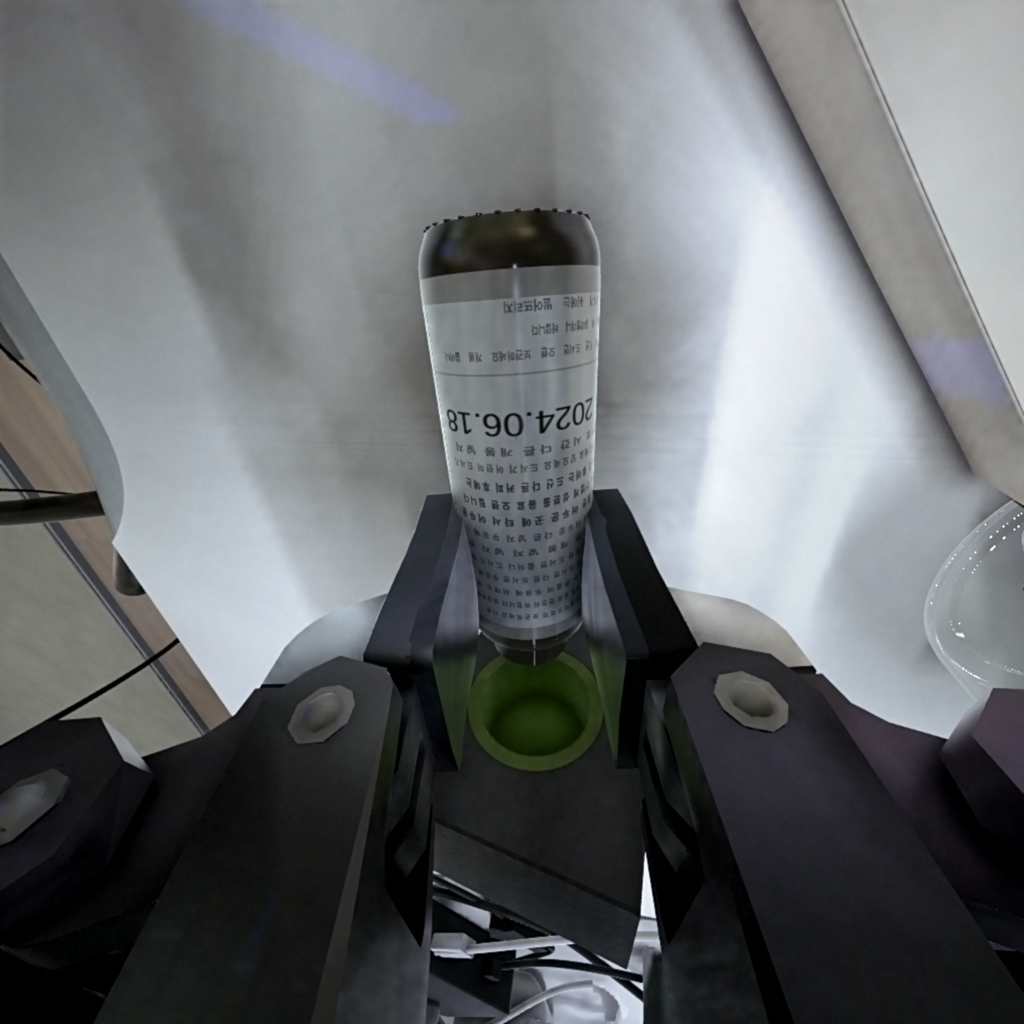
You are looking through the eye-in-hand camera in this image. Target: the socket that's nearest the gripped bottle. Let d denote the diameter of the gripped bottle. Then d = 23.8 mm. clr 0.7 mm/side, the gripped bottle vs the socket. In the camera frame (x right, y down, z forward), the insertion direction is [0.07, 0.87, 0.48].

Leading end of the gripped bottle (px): [530, 634]
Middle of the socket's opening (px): [534, 699]
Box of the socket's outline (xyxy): [479, 655, 590, 755]
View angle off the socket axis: 35 degrees
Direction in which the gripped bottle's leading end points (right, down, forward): [0.07, 0.88, 0.48]
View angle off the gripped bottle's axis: 44 degrees
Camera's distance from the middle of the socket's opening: 9.8 cm

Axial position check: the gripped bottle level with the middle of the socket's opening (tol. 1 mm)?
No
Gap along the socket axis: 17.1 mm
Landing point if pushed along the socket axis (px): [533, 686]
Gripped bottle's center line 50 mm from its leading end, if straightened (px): [517, 398]

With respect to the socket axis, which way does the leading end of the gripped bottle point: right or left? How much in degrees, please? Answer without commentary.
0 degrees

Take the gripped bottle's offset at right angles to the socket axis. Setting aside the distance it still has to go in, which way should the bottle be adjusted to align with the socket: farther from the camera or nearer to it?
Nearer
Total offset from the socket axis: 3.3 mm
